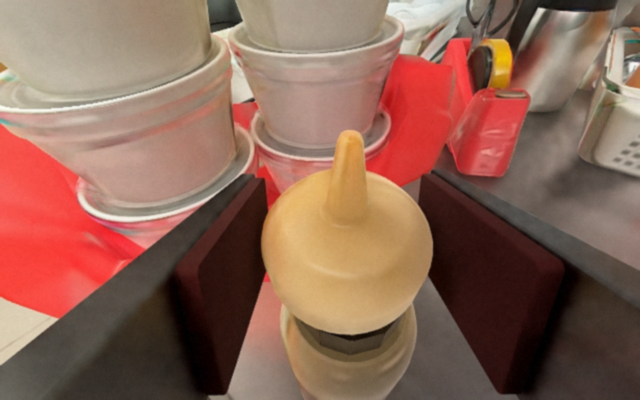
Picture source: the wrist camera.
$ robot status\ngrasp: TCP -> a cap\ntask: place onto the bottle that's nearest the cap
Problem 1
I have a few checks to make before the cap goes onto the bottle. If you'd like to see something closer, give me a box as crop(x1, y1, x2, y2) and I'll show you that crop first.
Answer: crop(200, 50, 550, 400)
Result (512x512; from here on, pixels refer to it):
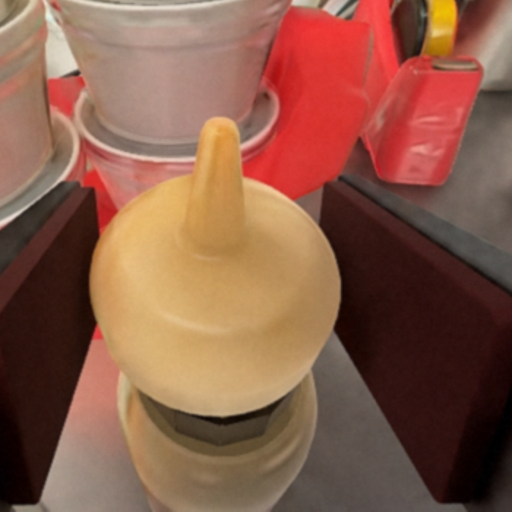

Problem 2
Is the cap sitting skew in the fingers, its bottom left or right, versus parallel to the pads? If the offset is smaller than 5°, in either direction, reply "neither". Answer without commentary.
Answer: neither

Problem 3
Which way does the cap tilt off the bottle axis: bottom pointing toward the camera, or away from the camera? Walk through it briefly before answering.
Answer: If it were straight, the cap would be seen about 33° from end-on
It's seen about 29° from end-on
Its top leans 33 - 29 = 4° toward the camera, so its bottom points away from the camera
Final answer: away
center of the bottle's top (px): (219, 335)
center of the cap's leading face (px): (210, 300)
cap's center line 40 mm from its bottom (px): (219, 131)
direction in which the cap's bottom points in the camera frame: [0.04, 0.65, 0.75]
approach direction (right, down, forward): [0.04, 0.71, 0.71]
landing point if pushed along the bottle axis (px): (208, 336)
